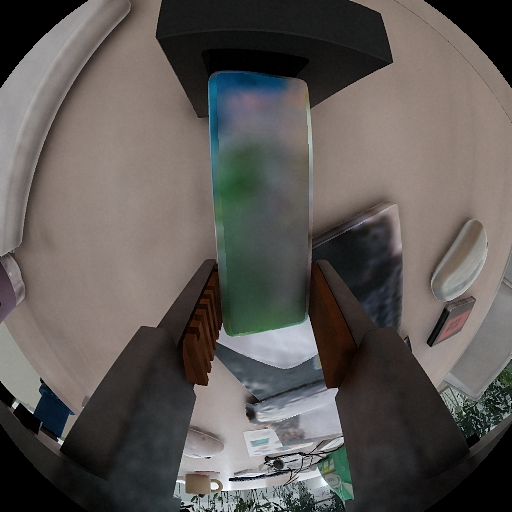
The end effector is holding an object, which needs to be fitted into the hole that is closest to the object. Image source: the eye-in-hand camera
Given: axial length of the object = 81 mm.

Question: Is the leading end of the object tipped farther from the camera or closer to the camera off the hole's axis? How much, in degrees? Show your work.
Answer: If it were straight, the object would be seen about 67° from end-on
It's seen about 58° from end-on
Its rear end leans 67 - 58 = 9° closer to the camera, so its leading end points farther from the camera
Answer: 9 deg farther
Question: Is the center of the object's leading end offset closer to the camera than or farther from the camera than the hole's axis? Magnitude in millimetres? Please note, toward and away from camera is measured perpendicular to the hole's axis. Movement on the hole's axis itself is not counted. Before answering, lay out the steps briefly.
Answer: Leading end at (256, 87), hole at (254, 67)
Gap along the axis ≈ 5.8 mm
Pushed straight in, it lands at (256, 73)
Its miss has a component of 6.1 px farther from the camera
Scale that way ≈ 1.24 px/mm
Offset = 6.1 / 1.24 = 4.9 mm
Answer: 4.9 mm farther
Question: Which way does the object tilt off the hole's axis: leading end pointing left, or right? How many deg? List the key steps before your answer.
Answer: Leading end at (256, 87)
50 mm back along its center line: (263, 231)
If it were straight, that would be at (260, 226)
The difference has a component of 2.1 px right
At about 2.98 px/mm, that's 2.1 / 2.98 = 0.7 mm
Its rear end leans asin(0.7 / 50) = 1° that way, so its leading end points left
Answer: 1 deg left
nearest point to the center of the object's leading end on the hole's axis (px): (254, 81)
